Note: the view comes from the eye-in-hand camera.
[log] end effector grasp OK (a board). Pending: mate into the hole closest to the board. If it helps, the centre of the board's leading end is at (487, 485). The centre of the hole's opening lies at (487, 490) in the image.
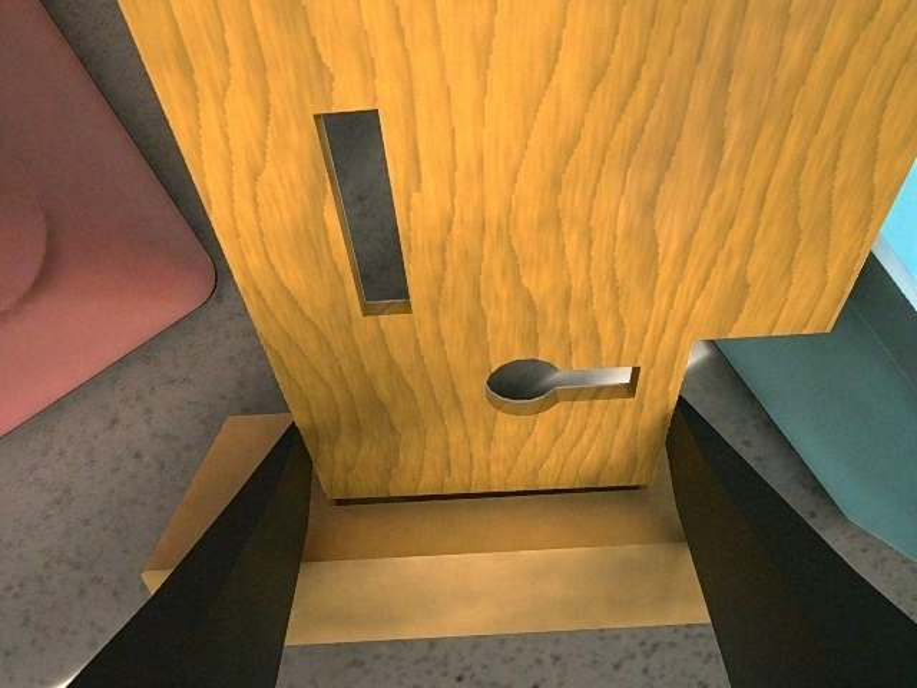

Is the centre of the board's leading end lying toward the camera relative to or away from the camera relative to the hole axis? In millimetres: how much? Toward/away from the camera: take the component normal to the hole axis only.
2.2 mm toward
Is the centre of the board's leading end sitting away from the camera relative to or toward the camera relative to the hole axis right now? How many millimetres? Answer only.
2.2 mm toward
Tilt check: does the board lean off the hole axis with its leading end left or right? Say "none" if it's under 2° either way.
none
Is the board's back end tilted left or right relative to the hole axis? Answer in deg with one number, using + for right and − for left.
-1
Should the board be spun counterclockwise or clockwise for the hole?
Counterclockwise
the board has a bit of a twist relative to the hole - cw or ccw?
cw
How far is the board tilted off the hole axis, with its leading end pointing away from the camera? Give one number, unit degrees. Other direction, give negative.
10
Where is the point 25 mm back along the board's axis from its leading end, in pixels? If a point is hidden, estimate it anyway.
(482, 409)
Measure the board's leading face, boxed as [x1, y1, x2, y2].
[328, 469, 652, 500]
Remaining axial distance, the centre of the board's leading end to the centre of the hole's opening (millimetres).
3.9 mm
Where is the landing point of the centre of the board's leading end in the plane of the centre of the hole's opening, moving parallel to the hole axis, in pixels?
(487, 497)
